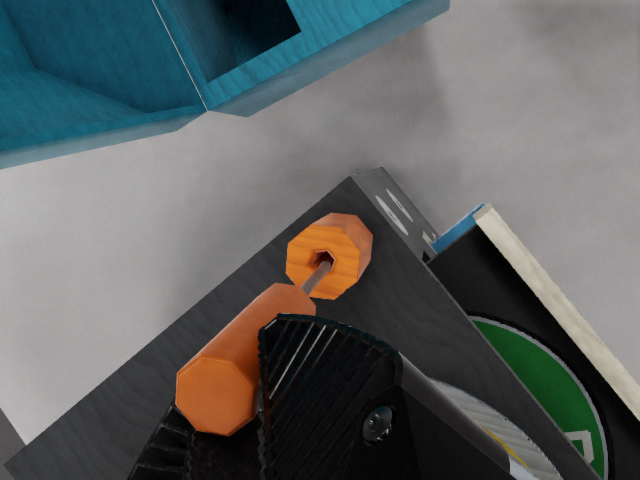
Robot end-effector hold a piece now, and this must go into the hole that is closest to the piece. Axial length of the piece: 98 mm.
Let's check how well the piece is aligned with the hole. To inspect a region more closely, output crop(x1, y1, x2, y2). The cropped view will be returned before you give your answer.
crop(280, 220, 380, 320)
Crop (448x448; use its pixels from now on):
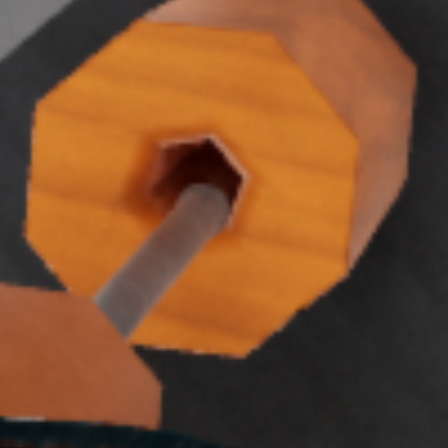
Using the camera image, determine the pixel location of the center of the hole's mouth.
(189, 189)
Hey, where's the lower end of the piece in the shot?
(207, 205)
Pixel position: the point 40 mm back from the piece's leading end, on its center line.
(64, 372)
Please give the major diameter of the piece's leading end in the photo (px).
55 px
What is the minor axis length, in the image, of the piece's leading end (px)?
52 px
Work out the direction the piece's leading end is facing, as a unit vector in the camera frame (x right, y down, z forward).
[0.20, -0.19, 0.96]
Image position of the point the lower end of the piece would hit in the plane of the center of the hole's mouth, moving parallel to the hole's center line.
(222, 190)
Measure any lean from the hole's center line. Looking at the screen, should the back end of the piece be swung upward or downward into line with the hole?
upward
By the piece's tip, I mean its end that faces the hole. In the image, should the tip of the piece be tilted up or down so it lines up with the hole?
down
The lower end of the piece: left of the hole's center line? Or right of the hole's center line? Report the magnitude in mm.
Right, 2.2 mm
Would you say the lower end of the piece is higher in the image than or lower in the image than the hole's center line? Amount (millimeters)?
0.0 mm
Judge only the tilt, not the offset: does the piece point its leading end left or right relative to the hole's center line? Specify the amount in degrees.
Right, 3°
